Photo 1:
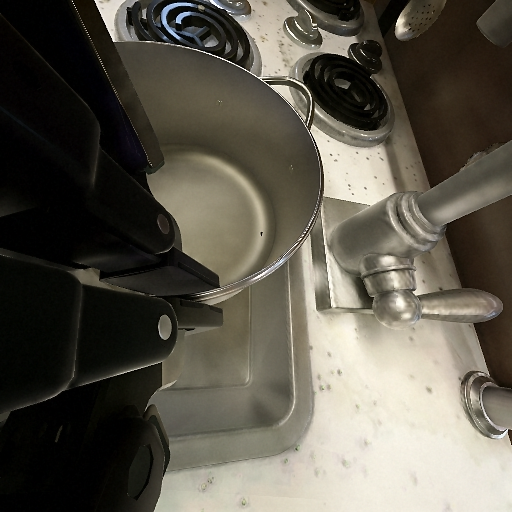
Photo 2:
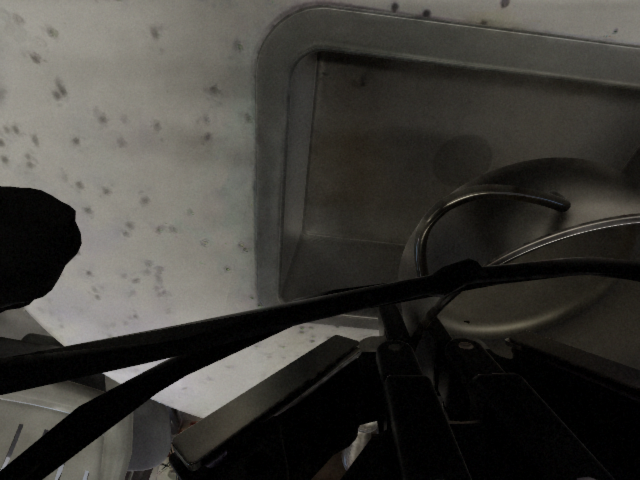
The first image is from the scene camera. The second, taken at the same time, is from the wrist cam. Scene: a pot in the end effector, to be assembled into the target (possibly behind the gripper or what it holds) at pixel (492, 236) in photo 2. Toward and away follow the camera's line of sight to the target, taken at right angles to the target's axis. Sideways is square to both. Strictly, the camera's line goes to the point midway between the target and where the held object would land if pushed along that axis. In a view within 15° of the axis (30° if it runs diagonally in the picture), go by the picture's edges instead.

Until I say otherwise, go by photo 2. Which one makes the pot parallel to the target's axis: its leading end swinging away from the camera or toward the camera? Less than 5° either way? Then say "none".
none
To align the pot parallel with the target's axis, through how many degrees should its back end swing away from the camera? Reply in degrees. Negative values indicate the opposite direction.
2
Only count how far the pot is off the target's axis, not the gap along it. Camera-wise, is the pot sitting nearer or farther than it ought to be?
farther
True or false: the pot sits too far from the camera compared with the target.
True
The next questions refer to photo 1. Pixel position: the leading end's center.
[186, 219]
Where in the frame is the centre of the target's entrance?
[178, 235]
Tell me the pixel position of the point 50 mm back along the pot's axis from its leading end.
[178, 162]
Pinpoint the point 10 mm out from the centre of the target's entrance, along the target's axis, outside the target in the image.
[177, 229]
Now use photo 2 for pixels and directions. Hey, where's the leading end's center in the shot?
[509, 256]
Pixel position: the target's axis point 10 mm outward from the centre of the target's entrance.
[498, 248]
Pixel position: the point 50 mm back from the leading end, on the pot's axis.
[559, 332]
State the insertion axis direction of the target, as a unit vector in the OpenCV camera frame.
[0.04, -0.64, 0.76]
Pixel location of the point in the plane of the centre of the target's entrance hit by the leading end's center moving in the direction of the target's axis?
[503, 243]
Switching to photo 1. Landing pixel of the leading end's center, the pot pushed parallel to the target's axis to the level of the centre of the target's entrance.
[186, 226]
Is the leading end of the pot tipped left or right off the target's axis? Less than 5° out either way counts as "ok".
ok
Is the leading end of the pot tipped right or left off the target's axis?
Right
